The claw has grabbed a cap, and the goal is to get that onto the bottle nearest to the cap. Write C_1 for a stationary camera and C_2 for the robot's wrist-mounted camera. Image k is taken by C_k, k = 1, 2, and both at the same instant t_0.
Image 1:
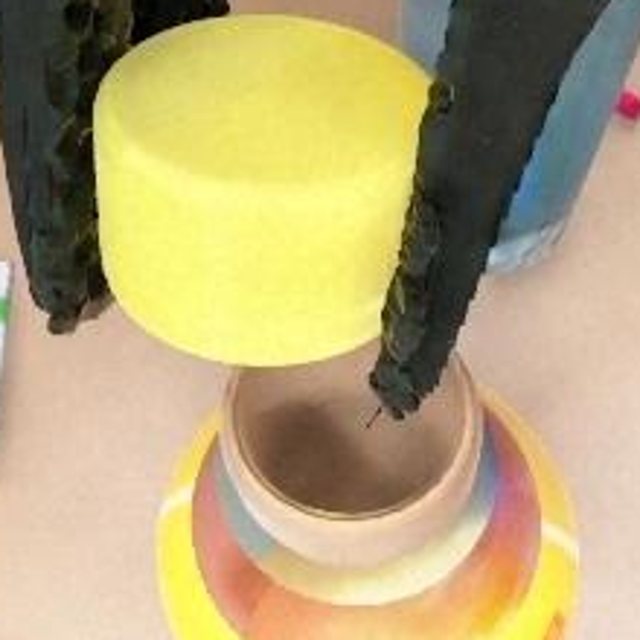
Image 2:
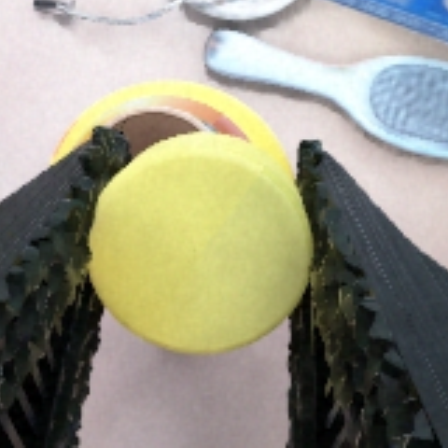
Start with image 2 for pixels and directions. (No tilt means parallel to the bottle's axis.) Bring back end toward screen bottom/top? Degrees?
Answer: Toward screen top, 15°
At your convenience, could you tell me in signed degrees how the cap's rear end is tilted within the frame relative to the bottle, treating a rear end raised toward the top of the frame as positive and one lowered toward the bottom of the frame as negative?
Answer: -15°
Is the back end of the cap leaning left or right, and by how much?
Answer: Left, 4°
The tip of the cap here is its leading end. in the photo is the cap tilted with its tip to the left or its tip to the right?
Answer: right
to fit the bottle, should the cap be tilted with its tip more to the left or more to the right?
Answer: left
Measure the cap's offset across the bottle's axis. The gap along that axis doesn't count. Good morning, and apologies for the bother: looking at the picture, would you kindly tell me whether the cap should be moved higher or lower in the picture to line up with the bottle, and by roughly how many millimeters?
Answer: Higher, by 10 mm
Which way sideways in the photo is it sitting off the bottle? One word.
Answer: right
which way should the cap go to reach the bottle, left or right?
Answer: left
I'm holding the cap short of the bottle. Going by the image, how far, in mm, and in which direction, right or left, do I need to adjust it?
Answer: 9 mm, left
